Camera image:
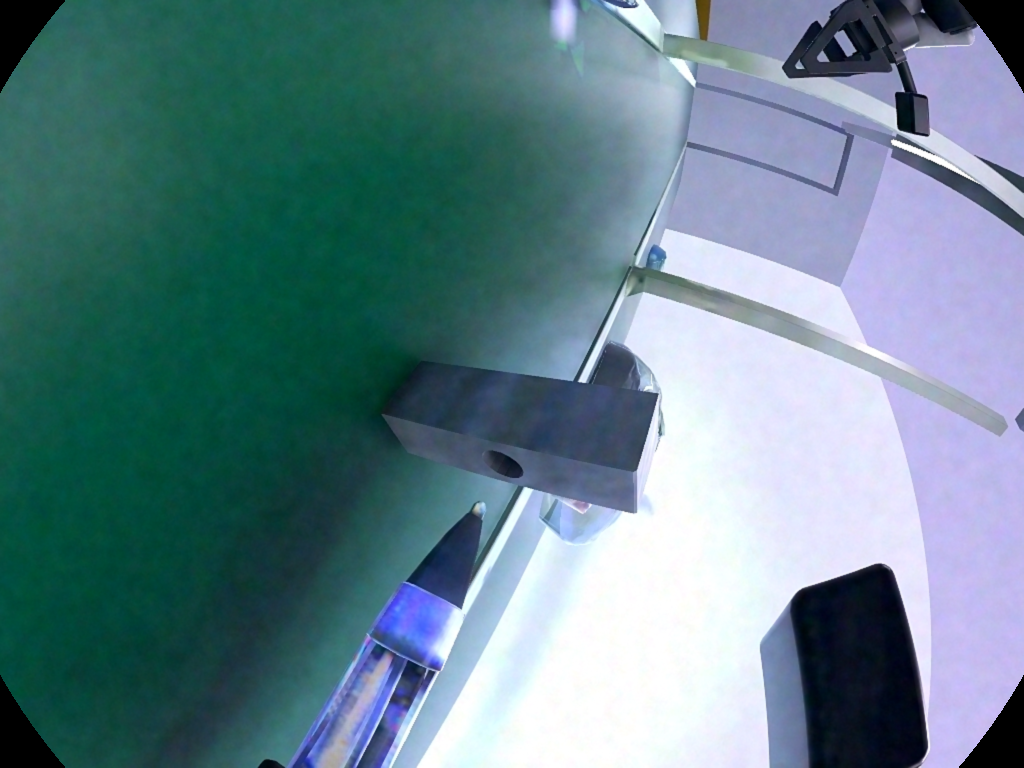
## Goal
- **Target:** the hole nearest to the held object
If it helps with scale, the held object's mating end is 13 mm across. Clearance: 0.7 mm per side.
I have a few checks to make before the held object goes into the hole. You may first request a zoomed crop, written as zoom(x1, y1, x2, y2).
zoom(360, 390, 600, 630)
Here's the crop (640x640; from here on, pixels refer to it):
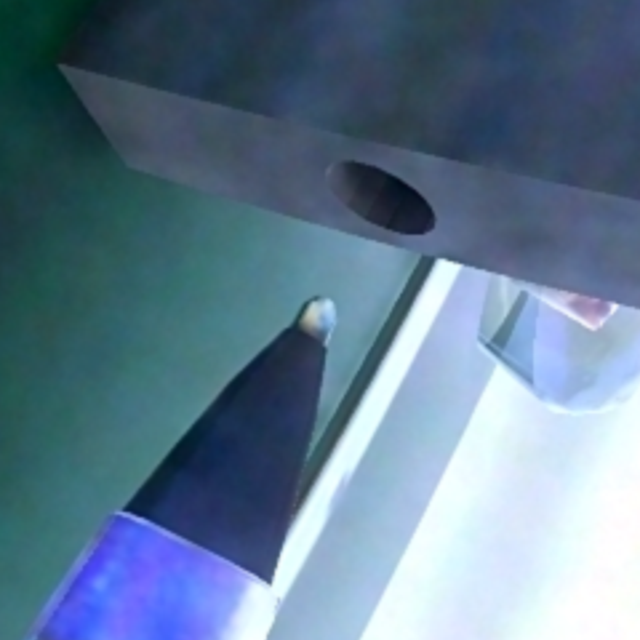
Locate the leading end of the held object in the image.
(325, 301)
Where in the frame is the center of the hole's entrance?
(380, 199)
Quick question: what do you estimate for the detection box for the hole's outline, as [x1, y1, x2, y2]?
[325, 161, 436, 234]
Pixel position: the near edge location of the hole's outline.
(393, 174)
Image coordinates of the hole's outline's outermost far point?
(368, 221)
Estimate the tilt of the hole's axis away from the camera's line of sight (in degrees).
64.6
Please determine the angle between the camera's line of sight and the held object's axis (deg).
69.0
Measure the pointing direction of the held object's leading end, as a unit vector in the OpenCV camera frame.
[0.39, -0.69, 0.61]
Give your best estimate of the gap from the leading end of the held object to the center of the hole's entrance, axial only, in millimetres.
14
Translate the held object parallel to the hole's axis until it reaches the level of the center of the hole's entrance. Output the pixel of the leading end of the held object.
(376, 208)
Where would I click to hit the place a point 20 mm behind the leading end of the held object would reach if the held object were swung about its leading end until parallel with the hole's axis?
(242, 450)
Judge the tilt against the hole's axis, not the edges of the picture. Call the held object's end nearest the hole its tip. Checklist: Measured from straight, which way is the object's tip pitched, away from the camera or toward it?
The tip is pitched 1.7° away from the camera.
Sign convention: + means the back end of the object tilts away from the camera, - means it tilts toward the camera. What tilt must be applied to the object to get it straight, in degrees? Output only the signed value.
+1.7
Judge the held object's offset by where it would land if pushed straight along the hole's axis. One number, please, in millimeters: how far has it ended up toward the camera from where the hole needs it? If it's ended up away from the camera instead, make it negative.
-3 mm
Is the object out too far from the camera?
Yes
